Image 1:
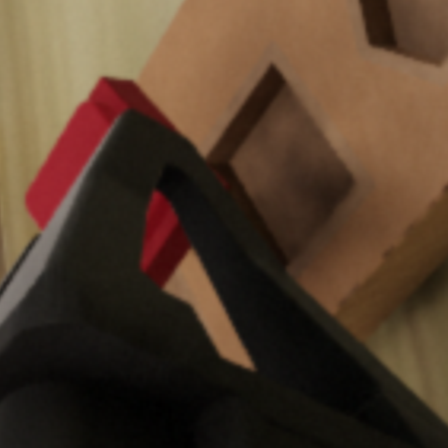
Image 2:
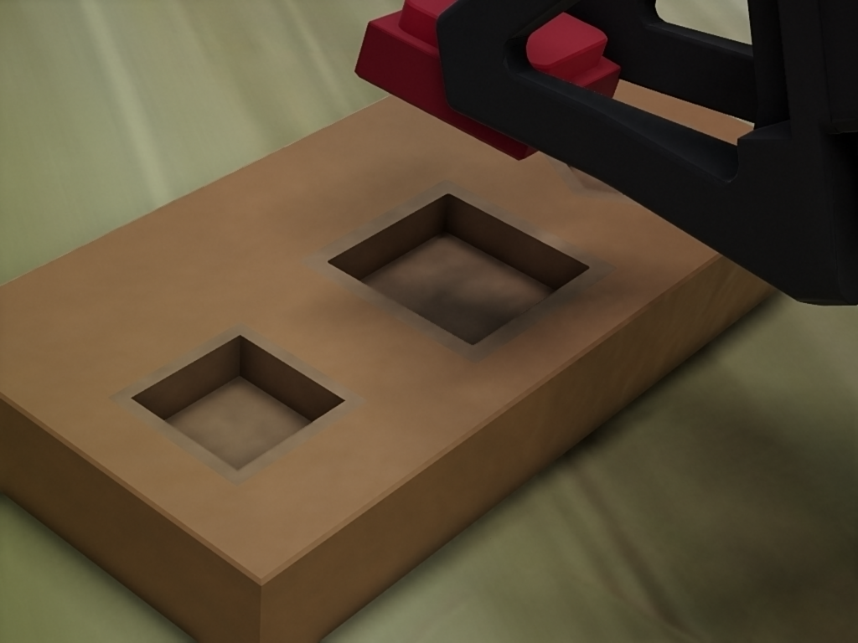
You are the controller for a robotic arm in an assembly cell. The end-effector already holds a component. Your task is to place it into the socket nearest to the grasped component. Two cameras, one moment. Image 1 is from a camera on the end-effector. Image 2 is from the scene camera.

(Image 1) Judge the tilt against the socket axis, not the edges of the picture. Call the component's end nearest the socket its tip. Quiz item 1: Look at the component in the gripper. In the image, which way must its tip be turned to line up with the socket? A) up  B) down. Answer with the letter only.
A
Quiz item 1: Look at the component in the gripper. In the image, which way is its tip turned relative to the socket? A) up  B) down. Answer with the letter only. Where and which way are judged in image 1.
B
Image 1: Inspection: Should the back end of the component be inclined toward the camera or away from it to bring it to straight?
The back end should be inclined 12° away from the camera.
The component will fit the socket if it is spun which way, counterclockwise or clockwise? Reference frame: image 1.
clockwise
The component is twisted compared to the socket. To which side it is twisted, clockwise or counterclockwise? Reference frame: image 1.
Counterclockwise
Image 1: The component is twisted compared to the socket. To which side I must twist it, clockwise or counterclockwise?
Clockwise
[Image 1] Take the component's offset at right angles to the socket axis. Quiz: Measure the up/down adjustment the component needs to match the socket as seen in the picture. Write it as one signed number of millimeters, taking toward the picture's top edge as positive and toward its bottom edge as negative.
+3 mm
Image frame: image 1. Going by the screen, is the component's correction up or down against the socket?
The correction is up on the screen.
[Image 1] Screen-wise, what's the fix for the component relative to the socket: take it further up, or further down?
Take it further up on the screen.
